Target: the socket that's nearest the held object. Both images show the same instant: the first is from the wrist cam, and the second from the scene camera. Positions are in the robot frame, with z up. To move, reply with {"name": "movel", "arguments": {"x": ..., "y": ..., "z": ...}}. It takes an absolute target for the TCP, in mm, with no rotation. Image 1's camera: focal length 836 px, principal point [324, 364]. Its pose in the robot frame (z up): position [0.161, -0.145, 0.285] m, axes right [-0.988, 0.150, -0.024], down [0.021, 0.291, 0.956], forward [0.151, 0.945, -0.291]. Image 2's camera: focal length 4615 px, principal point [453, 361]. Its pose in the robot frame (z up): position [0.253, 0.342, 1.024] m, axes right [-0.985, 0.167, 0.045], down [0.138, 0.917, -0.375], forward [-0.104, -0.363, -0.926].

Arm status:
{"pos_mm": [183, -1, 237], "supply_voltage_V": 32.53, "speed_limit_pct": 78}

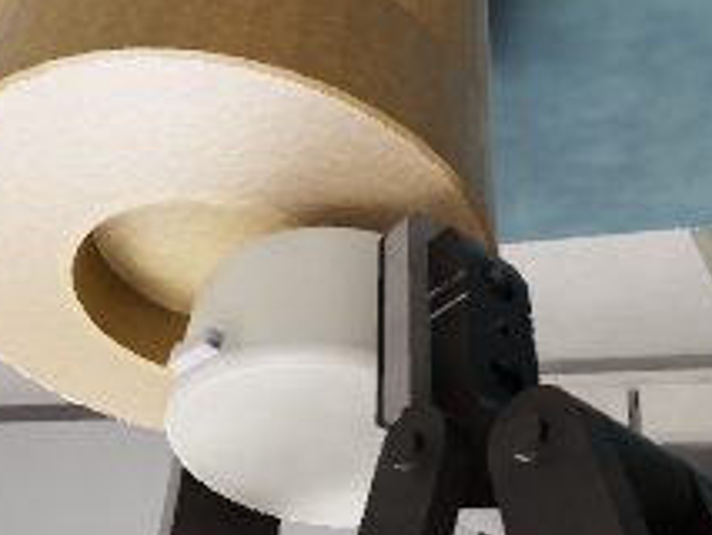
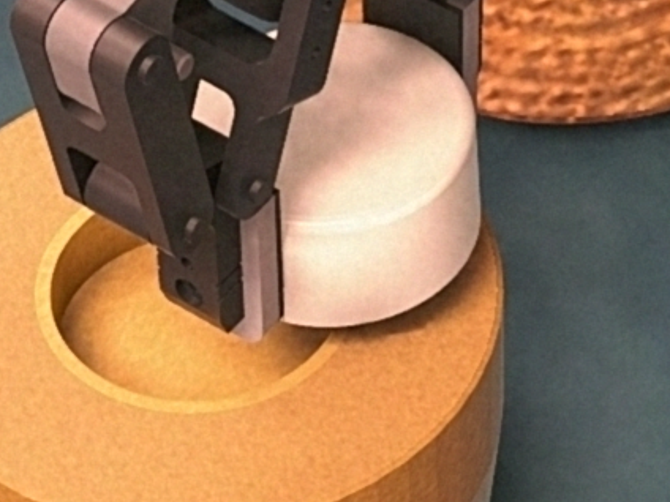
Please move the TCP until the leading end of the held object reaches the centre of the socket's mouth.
{"name": "movel", "arguments": {"x": 210, "y": 5, "z": 228}}
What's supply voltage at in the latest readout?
32.53 V
